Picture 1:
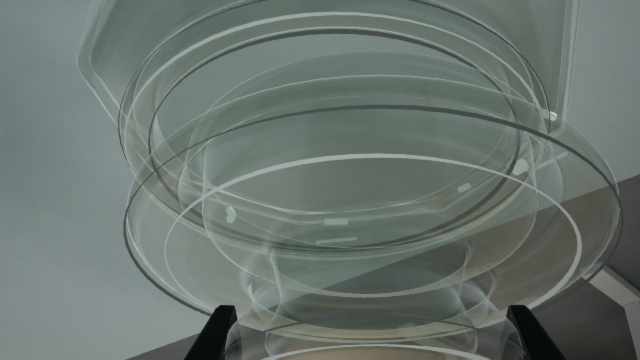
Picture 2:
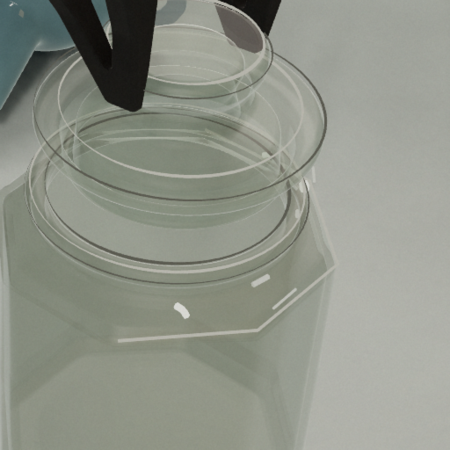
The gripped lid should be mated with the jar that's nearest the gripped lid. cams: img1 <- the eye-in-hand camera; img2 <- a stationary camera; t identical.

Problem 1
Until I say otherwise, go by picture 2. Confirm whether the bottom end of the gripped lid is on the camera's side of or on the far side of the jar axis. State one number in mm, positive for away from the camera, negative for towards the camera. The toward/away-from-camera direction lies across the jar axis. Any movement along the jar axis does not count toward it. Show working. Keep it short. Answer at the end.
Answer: Picture 2: leading end at [176, 158], jar at [166, 183]
Picture 1: leading end at [366, 169], jar at [331, 163]
Let g be the gap along the axis, d the offset away from picture 2's camera, and s the offset to the right in picture 2
s ≈ 2.5 mm
In picture 2 it looks 8.6 mm out along the axis: 0.79 g + 0.61 d = 8.6
In picture 1 it looks 1.5 mm out along the axis: 0.82 g - 0.41 d + 0.4 s = 1.5
Solving: g = 4.6 mm, d = 8.1 mm
Answer: 8.1
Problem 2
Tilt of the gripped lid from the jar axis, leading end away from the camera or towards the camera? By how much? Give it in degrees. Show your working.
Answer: If it were straight, the gripped lid would be seen about 53° from end-on
It's seen about 52° from end-on
Its rear end leans 53 - 52 = 1° towards the camera, so its leading end points away from the camera
Answer: Away, 1°
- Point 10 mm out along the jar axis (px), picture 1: [332, 200]
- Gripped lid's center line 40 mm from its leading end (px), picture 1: [370, 347]
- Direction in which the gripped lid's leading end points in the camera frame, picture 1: [0.01, -0.84, 0.54]
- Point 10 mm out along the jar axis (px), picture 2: [168, 159]
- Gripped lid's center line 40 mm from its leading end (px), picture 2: [184, 61]
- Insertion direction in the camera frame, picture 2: [-0.09, 0.77, 0.63]
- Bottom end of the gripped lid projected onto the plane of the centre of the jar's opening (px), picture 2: [175, 169]
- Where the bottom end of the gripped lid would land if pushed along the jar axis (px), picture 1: [365, 152]
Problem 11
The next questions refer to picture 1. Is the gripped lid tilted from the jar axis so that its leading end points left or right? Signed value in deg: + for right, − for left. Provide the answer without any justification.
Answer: 1
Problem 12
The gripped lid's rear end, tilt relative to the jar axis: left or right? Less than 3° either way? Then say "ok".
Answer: ok
